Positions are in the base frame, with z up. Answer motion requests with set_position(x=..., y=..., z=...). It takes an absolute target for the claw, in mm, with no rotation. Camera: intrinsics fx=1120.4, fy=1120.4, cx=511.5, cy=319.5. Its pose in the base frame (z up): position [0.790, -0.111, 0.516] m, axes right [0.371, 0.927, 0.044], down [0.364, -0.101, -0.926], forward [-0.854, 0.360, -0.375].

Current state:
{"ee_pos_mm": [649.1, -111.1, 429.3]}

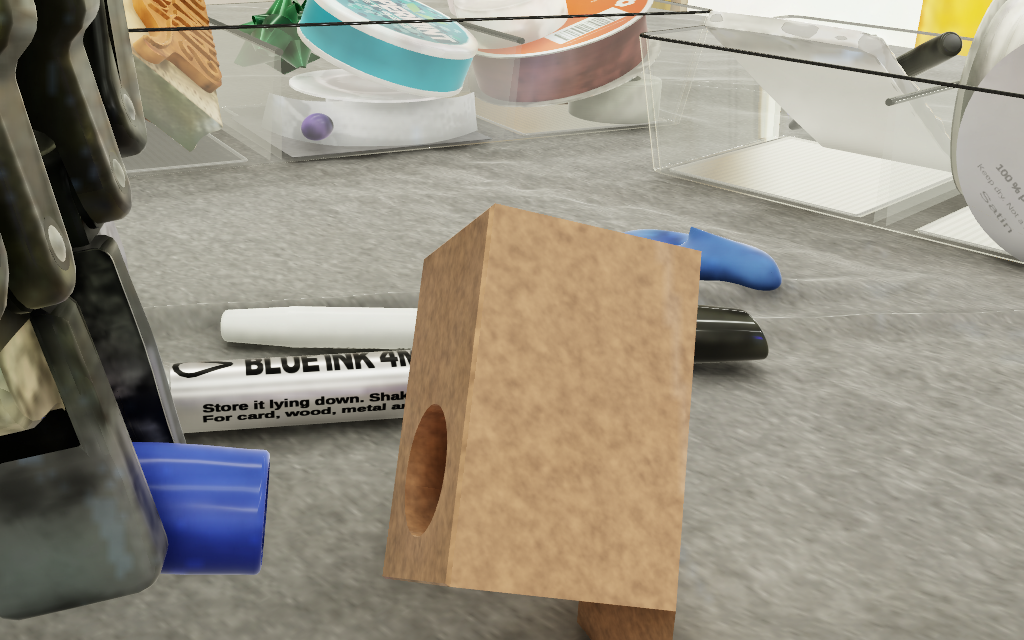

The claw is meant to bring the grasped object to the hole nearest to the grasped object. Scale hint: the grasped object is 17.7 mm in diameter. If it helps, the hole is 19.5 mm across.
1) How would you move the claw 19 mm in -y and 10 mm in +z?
set_position(x=649.1, y=-130.1, z=439.3)

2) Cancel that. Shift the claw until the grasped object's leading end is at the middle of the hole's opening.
set_position(x=648.9, y=-87.8, z=431.9)
